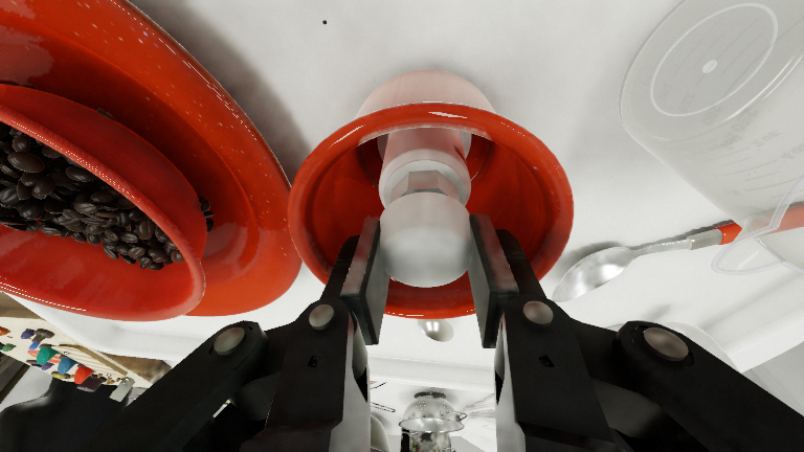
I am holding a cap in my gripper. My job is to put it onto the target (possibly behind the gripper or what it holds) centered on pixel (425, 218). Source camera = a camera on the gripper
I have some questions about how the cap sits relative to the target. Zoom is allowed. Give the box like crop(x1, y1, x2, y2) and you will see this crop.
crop(360, 160, 500, 300)
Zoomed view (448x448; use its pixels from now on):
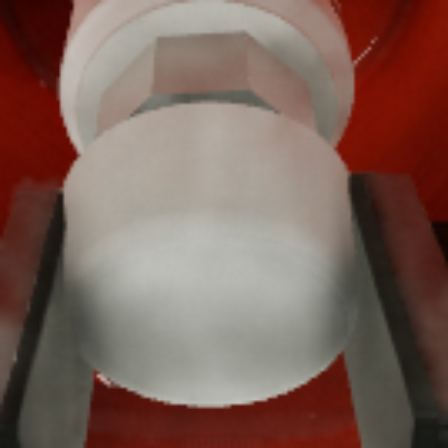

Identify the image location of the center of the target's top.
(208, 185)

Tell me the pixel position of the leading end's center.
(206, 214)

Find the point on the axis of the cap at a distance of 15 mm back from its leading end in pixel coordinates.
(208, 326)

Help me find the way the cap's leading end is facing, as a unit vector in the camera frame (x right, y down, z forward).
[0.04, -0.73, 0.68]

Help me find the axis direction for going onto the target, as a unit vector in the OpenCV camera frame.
[0.06, -0.65, 0.76]

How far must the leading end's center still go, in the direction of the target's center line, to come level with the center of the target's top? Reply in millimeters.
3.3 mm

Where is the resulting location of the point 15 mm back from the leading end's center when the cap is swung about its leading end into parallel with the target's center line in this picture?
(207, 315)

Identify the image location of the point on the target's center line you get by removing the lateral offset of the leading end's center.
(208, 204)

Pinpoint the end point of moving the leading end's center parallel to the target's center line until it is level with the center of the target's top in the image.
(205, 196)

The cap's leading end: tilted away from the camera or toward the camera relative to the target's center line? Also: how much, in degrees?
toward, 6 degrees

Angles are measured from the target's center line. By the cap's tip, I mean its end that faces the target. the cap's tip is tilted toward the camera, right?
yes

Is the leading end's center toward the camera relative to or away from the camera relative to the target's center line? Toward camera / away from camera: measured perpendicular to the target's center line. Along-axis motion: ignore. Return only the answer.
away

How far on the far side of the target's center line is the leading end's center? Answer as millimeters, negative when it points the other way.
1.5

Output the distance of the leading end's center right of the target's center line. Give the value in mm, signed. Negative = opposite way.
-0.3
